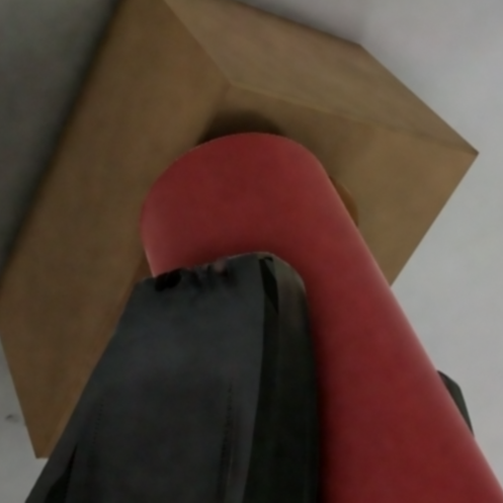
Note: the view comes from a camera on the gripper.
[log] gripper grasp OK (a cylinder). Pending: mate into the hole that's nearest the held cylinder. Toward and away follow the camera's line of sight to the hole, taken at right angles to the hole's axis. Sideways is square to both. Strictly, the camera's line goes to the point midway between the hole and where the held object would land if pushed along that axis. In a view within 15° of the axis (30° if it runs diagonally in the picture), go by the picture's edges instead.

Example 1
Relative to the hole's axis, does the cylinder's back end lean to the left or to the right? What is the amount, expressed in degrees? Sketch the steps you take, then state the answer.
Leading end at (235, 211)
30 mm back along its center line: (298, 370)
If it were straight, that would be at (331, 353)
The difference has a component of 37.1 px to the left
At about 8.17 px/mm, that's 37.1 / 8.17 = 4.5 mm
Its back end leans asin(4.5 / 30) = 9° that way, so its leading end points to the right
=> left, 9°
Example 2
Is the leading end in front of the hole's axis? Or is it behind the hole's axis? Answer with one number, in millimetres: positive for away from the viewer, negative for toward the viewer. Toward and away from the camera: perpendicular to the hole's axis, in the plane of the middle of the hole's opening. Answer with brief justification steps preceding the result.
Leading end at (235, 211), hole at (276, 248)
Gap along the axis ≈ 4.0 mm
Pushed straight in, it lands at (225, 195)
Its miss has a component of 72.2 px toward the viewer
Scale that way ≈ 4.5 px/mm
Offset = 72.2 / 4.5 = 16.0 mm
=> -16.0
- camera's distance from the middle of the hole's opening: 14.6 cm
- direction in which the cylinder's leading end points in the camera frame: [-0.26, -0.65, 0.72]
